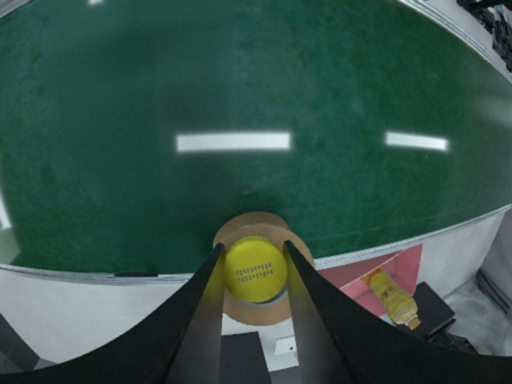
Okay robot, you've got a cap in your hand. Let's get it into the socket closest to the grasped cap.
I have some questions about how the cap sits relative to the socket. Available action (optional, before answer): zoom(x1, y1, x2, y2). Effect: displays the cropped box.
zoom(170, 180, 330, 340)
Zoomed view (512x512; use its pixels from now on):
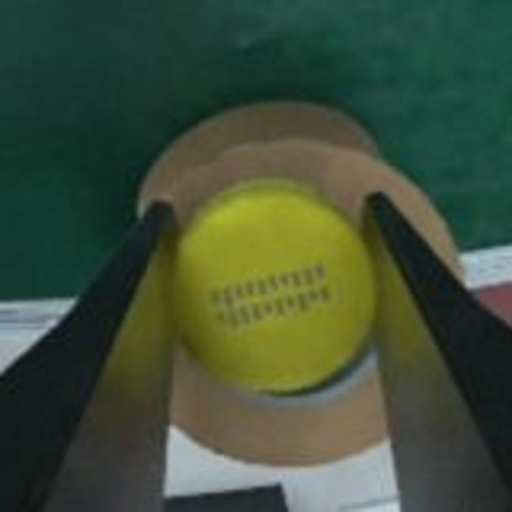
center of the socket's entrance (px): (292, 314)
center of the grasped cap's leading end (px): (271, 269)
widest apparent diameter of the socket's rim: 181 px
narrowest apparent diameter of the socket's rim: 169 px
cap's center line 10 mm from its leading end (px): (271, 282)
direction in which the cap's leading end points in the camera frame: [-0.01, 0.11, 0.99]
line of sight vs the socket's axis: 16 degrees
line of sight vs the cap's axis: 12 degrees
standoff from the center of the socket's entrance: 11.1 mm
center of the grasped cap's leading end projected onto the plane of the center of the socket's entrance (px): (270, 257)
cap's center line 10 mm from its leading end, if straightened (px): (272, 283)
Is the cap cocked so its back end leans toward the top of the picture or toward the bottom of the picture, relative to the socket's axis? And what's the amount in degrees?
0 degrees
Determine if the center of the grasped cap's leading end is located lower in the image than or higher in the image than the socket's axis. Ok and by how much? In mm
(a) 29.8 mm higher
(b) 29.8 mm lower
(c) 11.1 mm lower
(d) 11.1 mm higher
d
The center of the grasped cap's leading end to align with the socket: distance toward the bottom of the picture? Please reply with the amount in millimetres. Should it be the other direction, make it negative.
11.1
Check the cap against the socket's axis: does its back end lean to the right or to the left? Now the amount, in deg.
1 degree left
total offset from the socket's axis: 11.8 mm
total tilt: 1 degree
